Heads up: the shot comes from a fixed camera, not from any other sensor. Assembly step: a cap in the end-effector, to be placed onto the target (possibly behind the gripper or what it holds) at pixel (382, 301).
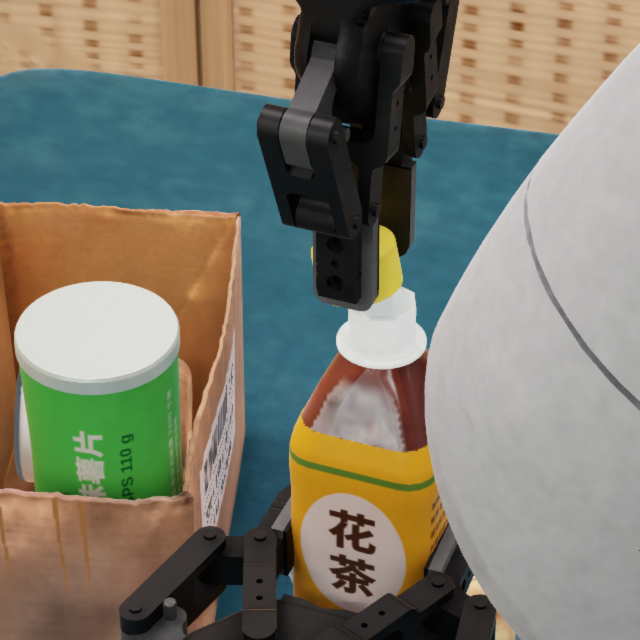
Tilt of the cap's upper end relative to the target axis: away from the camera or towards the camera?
Away

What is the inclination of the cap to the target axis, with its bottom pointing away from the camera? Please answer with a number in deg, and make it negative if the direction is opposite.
-4

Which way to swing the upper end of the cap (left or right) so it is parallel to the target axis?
Right

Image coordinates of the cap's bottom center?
(360, 284)

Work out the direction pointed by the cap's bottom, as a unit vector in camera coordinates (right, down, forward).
[0.16, 0.84, 0.51]

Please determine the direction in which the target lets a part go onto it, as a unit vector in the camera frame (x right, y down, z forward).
[0.00, 0.81, 0.58]

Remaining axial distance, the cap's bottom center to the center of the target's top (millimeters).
7 mm

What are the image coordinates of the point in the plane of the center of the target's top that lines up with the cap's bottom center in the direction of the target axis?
(360, 300)
